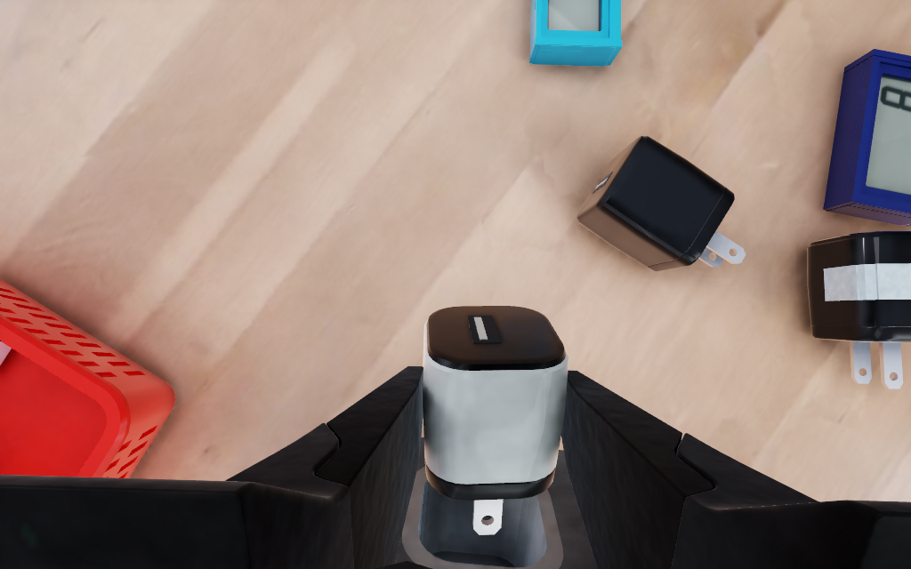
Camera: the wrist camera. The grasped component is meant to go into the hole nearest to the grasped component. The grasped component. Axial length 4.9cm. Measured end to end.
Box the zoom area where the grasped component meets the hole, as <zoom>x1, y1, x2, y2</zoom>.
<zoom>310, 189, 690, 569</zoom>
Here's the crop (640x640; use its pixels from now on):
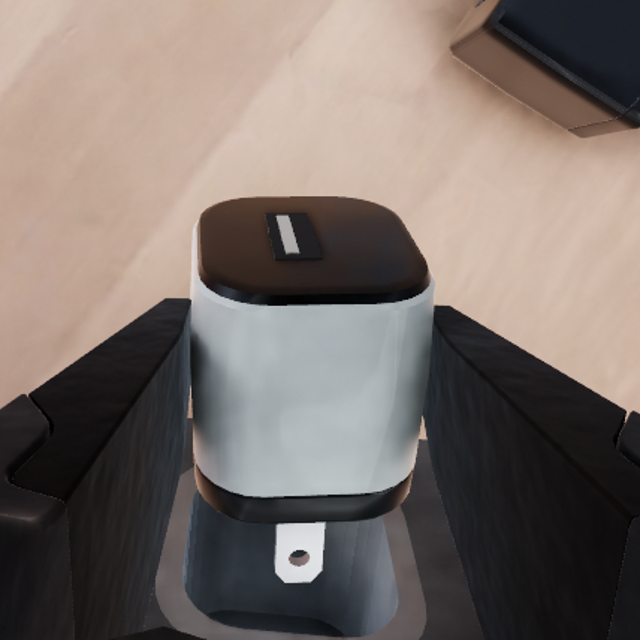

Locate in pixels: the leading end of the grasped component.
[291, 541]

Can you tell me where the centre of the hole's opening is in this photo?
[288, 545]

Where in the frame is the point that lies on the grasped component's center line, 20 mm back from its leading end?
[297, 428]

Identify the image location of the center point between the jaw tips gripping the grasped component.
[304, 341]

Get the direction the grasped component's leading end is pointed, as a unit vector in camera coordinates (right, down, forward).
[-0.02, 0.94, 0.34]

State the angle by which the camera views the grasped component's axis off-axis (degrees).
45°

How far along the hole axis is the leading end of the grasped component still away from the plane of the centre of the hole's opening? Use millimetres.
7.1 mm

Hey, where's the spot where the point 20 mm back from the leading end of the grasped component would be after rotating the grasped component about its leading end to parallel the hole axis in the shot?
[306, 422]

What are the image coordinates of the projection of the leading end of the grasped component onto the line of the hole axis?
[293, 507]

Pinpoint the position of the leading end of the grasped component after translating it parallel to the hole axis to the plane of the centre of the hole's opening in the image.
[286, 581]

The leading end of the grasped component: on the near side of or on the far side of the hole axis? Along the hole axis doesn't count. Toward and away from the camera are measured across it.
near side

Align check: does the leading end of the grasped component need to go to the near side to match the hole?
no

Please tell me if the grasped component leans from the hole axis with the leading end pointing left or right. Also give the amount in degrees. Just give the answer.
right, 3°

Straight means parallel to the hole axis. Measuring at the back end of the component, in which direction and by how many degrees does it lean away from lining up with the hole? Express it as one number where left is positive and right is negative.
+3°

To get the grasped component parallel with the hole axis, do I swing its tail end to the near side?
no

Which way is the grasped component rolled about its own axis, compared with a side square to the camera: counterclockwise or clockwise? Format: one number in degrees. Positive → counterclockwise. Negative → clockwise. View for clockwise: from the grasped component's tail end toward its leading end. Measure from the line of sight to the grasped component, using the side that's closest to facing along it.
9
